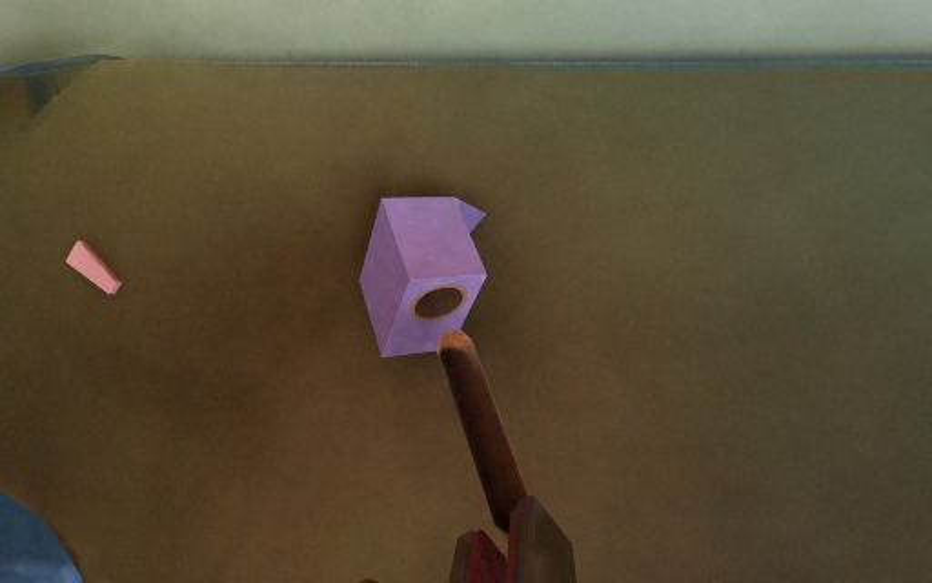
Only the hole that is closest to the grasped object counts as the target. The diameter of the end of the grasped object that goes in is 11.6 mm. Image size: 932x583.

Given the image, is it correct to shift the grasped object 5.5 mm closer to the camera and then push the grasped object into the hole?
Not yet. That move goes the wrong way. Move the grasped object 5.5 mm farther from the camera. Then guide it straight in.

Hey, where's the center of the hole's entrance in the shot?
[438, 303]

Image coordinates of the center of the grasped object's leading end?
[450, 335]

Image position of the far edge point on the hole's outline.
[443, 315]

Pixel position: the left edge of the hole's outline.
[414, 312]

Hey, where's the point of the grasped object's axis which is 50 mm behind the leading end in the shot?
[502, 482]

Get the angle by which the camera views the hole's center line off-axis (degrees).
57.8 degrees

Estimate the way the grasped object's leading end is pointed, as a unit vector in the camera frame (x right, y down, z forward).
[-0.30, -0.79, 0.54]

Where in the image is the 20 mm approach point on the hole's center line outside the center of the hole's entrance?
[456, 351]

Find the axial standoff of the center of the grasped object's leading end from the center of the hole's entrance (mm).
16.7 mm

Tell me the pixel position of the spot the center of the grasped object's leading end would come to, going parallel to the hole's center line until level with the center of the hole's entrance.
[435, 294]

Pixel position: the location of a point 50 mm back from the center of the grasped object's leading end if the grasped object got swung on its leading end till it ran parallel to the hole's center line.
[504, 482]
